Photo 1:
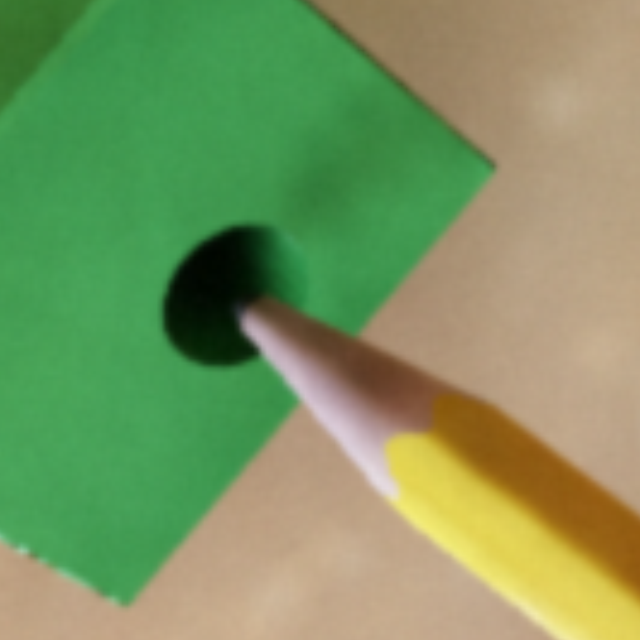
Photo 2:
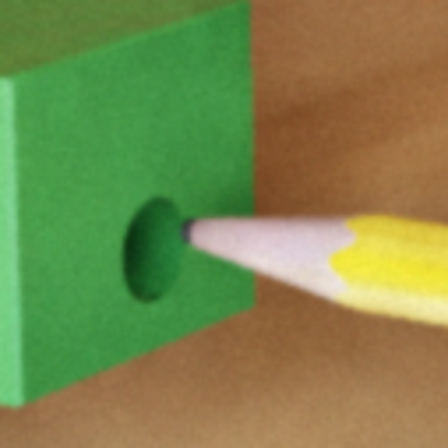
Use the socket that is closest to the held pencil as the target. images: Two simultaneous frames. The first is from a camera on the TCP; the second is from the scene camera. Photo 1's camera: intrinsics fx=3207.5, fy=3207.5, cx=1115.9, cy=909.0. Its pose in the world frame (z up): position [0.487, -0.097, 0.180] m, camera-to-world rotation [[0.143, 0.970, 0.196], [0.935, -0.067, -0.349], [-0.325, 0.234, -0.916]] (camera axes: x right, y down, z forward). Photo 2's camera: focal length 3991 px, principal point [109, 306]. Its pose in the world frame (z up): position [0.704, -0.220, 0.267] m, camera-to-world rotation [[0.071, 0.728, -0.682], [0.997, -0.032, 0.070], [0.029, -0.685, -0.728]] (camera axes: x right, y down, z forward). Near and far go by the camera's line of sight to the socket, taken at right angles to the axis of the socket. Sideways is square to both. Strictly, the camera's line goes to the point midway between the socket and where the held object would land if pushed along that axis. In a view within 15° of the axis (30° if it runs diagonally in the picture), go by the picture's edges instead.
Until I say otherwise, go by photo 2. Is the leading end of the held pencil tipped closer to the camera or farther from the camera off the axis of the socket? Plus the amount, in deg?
closer, 4 degrees
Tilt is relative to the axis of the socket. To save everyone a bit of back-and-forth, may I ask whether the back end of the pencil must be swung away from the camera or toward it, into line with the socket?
Toward
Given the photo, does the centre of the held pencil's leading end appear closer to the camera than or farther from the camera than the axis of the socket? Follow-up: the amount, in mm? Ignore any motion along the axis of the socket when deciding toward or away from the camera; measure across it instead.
closer, 0.5 mm
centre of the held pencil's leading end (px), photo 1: [244, 302]
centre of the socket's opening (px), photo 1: [237, 296]
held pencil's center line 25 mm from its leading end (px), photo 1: [562, 553]
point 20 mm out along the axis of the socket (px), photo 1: [461, 509]
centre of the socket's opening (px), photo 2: [154, 249]
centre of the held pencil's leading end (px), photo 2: [182, 229]
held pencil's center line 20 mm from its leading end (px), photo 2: [399, 271]
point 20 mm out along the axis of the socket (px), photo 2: [359, 292]
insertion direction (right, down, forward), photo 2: [-0.78, -0.17, 0.59]
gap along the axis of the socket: 2.7 mm
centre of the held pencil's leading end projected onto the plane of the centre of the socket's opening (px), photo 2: [155, 224]
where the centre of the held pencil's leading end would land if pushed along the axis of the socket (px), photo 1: [215, 274]
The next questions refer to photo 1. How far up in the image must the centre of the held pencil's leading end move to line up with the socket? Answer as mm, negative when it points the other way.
0.0
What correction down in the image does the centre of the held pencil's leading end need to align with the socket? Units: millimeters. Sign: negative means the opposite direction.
0.0
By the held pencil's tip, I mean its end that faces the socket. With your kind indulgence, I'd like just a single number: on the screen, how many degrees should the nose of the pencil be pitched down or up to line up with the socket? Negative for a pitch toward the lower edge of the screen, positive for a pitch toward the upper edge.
+4°
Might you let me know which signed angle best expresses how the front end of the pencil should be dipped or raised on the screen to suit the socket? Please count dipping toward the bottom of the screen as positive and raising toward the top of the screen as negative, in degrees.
-4°
